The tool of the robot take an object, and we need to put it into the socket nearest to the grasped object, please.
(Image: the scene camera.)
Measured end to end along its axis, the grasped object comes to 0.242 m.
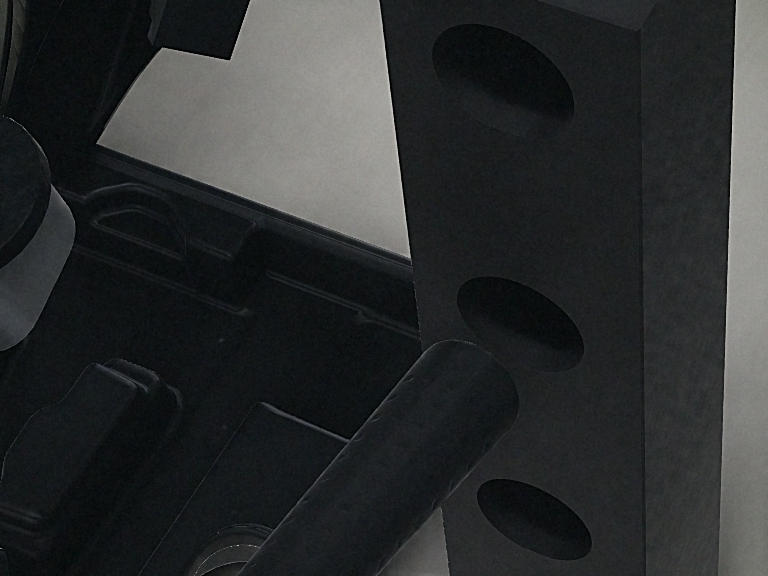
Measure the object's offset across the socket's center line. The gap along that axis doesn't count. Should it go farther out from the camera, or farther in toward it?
Farther in toward the camera, 6.3 mm.
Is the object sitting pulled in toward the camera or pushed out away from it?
Pushed out away from the camera, 6.3 mm.
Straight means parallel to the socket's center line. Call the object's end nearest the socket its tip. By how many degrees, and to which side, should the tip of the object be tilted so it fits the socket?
8° to the left
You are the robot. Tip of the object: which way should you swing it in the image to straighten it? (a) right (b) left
b
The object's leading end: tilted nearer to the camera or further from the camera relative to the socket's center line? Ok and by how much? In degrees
13° further
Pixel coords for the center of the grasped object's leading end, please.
(473, 383)
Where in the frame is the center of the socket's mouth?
(520, 325)
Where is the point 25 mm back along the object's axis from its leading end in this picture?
(409, 456)
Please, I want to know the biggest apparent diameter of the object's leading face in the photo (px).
113
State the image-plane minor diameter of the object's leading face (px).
75
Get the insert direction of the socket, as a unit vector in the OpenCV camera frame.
[0.46, -0.73, 0.51]
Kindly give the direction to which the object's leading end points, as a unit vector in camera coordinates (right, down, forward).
[0.51, -0.53, 0.67]
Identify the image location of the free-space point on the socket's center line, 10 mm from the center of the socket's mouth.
(498, 362)
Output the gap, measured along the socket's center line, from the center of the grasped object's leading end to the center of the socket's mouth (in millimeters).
13.1
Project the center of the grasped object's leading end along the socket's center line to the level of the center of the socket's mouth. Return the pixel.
(502, 334)
